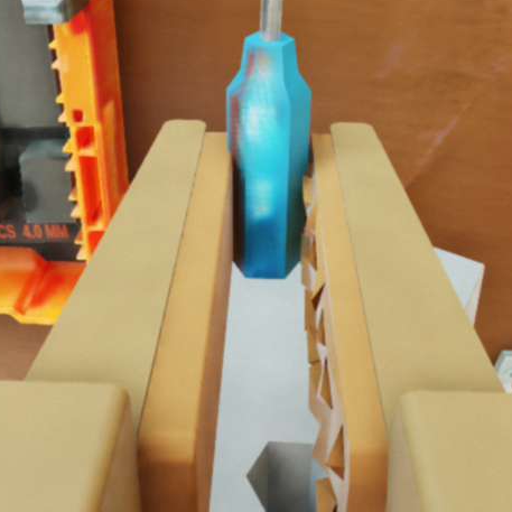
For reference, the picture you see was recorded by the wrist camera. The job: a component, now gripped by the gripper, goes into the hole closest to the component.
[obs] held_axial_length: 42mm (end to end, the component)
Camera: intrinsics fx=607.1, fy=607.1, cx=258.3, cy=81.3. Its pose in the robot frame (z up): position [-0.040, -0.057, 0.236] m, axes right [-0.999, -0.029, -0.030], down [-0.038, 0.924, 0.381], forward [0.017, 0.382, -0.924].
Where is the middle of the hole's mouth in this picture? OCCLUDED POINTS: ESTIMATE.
(291, 478)
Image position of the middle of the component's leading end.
(265, 262)
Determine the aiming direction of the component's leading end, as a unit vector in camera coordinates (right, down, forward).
[-0.01, 0.92, 0.40]
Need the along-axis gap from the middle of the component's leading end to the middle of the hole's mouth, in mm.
37.3 mm
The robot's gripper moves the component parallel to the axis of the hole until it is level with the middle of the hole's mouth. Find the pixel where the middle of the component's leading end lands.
(262, 498)
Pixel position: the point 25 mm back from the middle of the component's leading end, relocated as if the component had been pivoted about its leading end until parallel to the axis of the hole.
(269, 35)
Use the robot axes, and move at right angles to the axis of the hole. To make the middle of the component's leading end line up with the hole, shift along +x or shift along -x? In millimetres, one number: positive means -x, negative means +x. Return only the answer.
3.9
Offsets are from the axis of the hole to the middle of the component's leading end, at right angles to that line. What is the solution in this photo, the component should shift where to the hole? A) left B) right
B
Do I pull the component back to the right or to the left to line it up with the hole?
right
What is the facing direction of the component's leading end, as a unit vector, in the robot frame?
[-0.02, 1.00, -0.02]
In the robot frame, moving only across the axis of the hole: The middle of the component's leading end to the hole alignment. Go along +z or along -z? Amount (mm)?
-z, 2.7 mm
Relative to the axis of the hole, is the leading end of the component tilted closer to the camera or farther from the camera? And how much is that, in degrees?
farther, 1 degree
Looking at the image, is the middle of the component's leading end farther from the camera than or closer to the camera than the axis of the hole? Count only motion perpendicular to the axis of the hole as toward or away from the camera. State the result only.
closer
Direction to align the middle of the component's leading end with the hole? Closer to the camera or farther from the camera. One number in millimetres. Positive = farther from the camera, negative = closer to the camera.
2.8
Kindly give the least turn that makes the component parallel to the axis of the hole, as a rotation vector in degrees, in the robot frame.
[1, 0, 0]
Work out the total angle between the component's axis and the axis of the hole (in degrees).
1 degree
